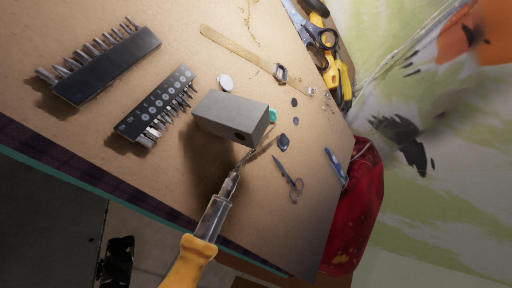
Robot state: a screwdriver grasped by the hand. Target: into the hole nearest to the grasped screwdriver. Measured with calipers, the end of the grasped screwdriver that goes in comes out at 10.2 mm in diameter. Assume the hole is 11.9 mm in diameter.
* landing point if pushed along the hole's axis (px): (248, 148)
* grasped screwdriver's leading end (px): (241, 161)
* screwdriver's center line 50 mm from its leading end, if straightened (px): (212, 211)
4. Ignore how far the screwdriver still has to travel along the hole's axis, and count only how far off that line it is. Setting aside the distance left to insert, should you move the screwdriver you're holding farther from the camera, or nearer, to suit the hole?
Nearer
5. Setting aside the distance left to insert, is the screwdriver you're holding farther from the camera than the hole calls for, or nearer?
Farther
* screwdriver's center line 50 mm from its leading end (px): (216, 212)
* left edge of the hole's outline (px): (234, 133)
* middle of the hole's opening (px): (239, 136)
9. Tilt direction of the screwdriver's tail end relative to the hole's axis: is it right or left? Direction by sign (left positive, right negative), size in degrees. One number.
-3
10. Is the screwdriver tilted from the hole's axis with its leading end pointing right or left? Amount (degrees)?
left, 3°
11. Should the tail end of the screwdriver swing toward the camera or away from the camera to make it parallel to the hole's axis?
away
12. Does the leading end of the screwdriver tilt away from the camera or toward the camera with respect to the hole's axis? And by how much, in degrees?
away, 6°
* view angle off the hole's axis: 66°
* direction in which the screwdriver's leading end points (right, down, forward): [0.37, -0.79, 0.50]
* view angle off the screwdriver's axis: 68°
